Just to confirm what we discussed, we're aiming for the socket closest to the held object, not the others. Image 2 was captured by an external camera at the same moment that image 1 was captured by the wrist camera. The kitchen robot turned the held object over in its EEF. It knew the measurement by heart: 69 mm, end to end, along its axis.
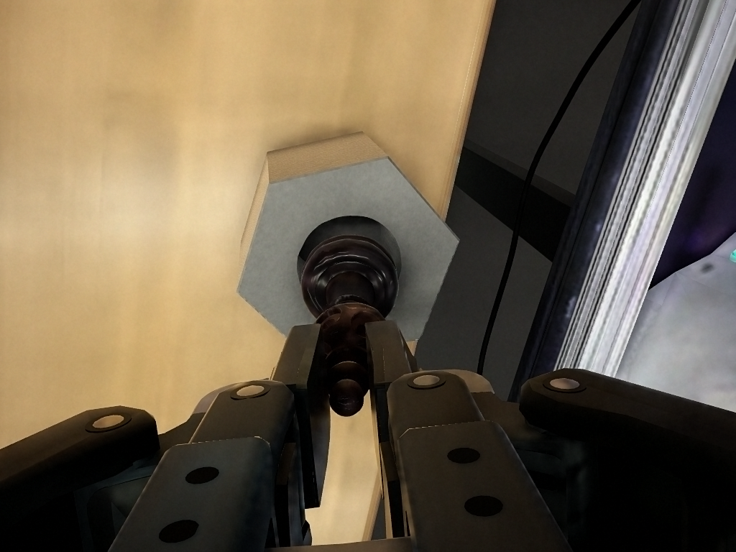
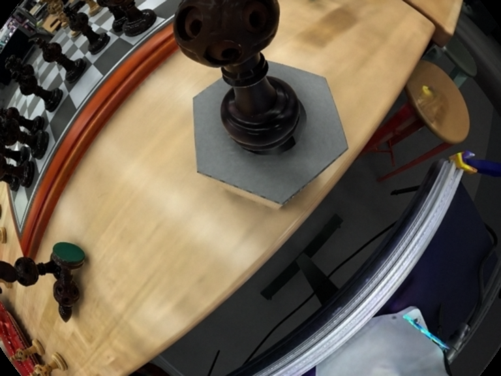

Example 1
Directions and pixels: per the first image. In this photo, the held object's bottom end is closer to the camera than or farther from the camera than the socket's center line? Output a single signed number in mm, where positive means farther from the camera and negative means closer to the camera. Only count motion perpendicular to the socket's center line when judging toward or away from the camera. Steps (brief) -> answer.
The first image: leading end at (349, 277), socket at (349, 266)
The second image: leading end at (262, 117), socket at (266, 117)
Let g be the gap along the axis, d the offset away from the first image's camera, and s the offset to the right in the first image
s ≈ -1.2 mm
In the first image it looks 3.1 mm out along the axis: 0.36 g + 0.93 d + 0.01 s = 3.1
In the second image it looks 0.0 mm out along the axis: 0.47 g - 0.86 d - 0.22 s = 0.0
Solving: g = 3.3 mm, d = 2.1 mm
Final answer: 2.1

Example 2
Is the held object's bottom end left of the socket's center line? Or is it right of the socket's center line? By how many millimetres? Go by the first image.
1.2 mm left
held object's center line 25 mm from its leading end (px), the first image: (349, 313)
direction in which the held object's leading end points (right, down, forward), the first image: [-0.02, -0.37, 0.93]
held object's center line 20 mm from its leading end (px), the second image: (250, 83)
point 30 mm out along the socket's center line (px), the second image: (264, 66)
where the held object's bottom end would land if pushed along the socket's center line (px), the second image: (262, 121)
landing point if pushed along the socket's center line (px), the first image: (348, 273)
